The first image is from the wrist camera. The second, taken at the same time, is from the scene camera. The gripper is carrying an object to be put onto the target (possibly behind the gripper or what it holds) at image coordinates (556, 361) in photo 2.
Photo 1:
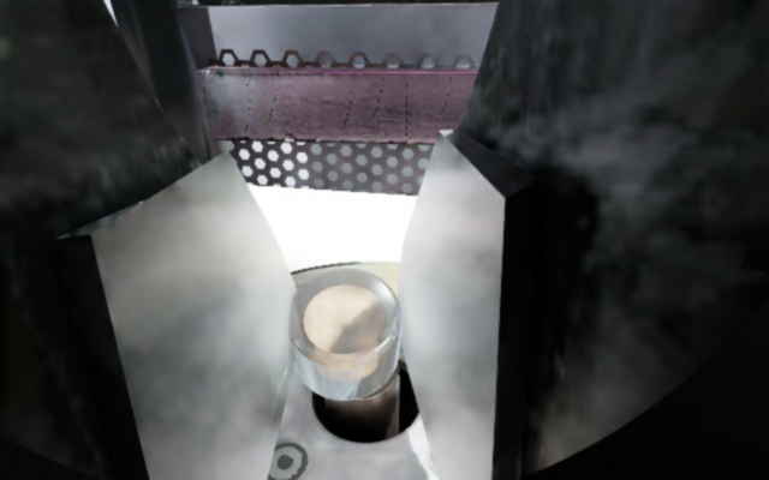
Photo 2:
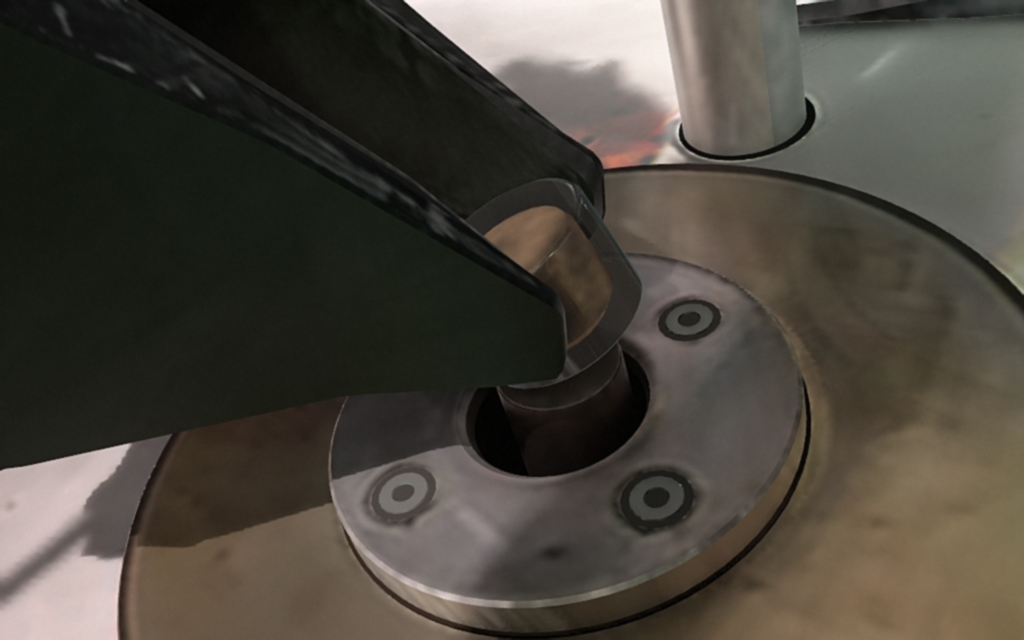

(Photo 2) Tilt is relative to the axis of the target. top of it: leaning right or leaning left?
left
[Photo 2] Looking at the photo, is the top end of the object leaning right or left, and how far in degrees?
Left, 17°
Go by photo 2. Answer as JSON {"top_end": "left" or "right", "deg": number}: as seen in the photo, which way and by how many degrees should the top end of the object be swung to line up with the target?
{"top_end": "right", "deg": 17}
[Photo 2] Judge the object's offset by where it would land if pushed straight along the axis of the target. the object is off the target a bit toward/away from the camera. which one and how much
away, 2.3 mm
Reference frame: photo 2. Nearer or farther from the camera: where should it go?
nearer
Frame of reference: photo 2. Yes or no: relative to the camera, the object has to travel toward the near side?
Yes
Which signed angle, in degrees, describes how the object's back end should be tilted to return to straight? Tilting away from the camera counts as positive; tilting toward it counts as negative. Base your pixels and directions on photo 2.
-5°
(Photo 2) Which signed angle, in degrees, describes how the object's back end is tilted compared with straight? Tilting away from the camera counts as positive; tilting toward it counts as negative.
+5°
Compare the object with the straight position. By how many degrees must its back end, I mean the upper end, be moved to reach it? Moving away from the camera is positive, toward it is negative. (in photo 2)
-5°
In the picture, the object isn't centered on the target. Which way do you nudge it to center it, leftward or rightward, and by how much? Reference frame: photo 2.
Leftward, 2.7 mm
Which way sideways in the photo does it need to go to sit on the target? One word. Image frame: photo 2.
left
